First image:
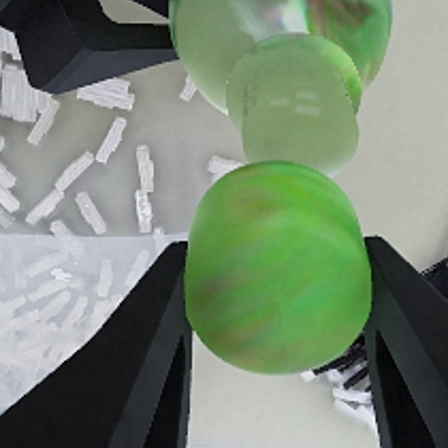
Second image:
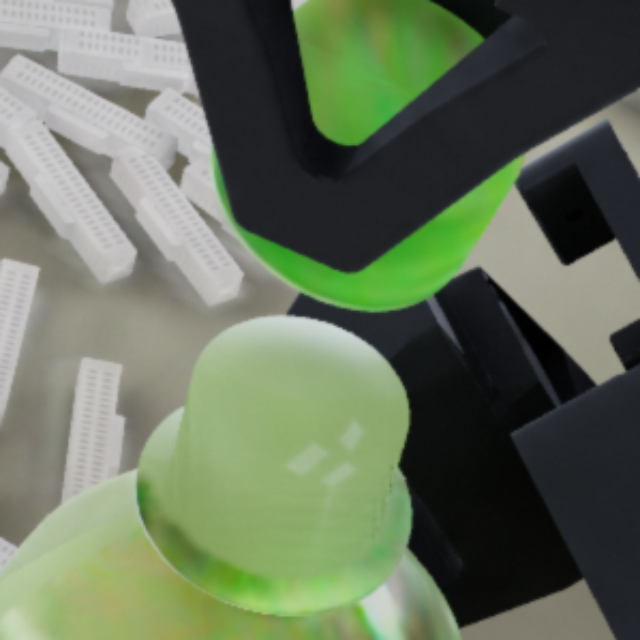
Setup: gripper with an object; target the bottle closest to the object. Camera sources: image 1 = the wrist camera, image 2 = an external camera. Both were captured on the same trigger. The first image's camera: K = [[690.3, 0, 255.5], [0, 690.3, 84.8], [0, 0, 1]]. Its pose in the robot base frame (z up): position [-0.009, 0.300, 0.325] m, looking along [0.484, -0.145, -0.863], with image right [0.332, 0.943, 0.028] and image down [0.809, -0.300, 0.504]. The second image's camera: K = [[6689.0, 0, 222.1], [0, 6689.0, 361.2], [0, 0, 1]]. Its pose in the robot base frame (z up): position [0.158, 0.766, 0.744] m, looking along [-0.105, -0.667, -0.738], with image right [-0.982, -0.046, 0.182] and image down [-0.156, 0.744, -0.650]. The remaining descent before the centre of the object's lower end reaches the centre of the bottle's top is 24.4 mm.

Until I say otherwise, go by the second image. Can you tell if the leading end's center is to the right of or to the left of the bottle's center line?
Left
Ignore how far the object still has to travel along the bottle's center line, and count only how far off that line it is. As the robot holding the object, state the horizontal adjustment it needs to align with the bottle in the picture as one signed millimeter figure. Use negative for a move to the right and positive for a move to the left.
-2.4 mm
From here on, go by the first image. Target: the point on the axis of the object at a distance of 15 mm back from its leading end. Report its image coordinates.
(277, 284)
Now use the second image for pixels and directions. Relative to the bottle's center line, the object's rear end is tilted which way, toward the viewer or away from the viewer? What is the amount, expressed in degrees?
Toward, 1°
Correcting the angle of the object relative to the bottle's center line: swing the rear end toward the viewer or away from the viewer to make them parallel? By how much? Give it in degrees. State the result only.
Away, 1°
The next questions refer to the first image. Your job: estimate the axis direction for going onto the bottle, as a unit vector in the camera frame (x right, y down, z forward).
[-0.03, -0.50, 0.86]
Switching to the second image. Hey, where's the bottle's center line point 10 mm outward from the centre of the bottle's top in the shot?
(318, 339)
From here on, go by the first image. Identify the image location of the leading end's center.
(274, 235)
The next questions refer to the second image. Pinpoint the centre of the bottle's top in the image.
(300, 400)
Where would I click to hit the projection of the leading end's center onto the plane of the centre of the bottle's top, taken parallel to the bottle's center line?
(293, 347)
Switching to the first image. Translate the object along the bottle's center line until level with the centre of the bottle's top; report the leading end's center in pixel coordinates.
(268, 154)
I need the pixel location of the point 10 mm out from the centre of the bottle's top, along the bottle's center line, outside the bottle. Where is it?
(305, 169)
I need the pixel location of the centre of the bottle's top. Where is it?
(300, 140)
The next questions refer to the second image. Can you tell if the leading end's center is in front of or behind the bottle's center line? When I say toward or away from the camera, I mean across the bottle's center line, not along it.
Behind
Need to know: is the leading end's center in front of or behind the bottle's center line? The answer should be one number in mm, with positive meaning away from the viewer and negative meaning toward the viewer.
7.2
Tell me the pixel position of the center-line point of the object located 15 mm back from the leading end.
(393, 114)
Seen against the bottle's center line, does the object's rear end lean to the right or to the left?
Right
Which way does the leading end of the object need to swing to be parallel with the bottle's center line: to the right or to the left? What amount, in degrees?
Right, 13°
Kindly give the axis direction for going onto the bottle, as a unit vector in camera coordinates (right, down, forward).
[-0.18, 0.65, 0.74]
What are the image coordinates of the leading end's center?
(337, 197)
